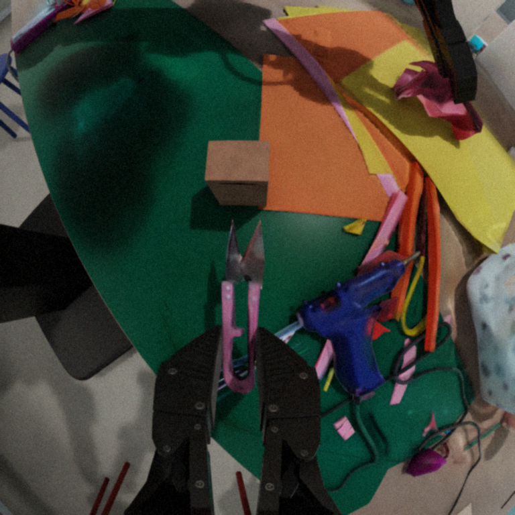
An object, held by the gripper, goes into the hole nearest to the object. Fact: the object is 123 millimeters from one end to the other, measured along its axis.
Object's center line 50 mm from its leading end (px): (243, 293)
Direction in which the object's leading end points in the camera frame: [0.03, -1.00, 0.05]
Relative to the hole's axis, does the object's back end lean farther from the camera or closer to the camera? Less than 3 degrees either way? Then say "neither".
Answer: neither
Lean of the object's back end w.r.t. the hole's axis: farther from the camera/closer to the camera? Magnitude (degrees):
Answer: 0 degrees
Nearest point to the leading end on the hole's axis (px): (236, 219)
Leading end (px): (246, 219)
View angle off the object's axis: 79 degrees
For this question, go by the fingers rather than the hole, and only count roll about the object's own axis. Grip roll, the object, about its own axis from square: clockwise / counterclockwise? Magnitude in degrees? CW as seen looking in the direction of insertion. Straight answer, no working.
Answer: Counterclockwise, 15 degrees
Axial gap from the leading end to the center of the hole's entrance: 25.9 mm
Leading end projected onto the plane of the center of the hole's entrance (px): (247, 183)
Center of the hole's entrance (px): (238, 183)
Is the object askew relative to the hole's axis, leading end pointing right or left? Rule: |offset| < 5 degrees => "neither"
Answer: neither
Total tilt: 0 degrees
